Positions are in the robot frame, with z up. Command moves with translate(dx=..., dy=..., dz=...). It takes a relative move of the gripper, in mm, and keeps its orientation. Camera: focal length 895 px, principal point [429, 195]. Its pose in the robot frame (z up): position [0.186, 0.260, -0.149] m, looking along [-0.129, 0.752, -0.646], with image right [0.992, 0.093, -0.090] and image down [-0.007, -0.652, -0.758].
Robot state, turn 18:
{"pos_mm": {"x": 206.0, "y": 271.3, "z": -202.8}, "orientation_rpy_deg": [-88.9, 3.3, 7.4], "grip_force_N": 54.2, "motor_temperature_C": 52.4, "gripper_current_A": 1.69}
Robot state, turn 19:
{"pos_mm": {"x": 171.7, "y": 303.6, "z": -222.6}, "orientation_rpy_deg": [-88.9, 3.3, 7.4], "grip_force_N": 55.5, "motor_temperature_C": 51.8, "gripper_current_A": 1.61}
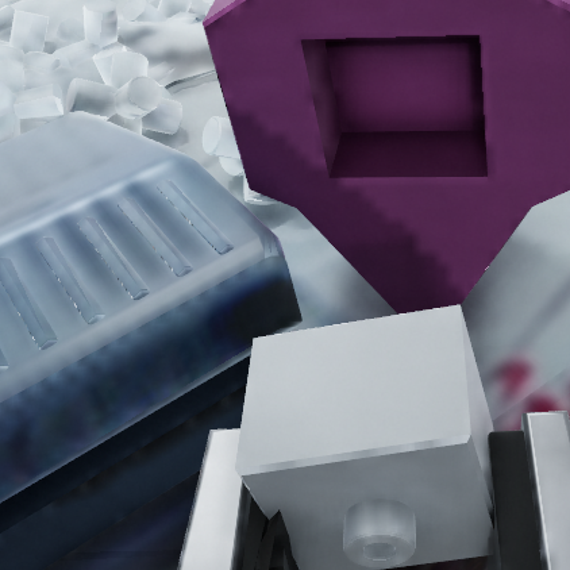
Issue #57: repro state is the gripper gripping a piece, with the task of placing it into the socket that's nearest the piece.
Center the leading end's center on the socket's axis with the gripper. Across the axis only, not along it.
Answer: translate(dx=-2.2, dy=0.0, dz=4.3)

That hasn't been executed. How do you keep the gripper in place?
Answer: translate(dx=0.0, dy=0.0, dz=0.0)

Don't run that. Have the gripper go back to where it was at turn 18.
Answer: translate(dx=34.3, dy=-32.3, dz=19.8)
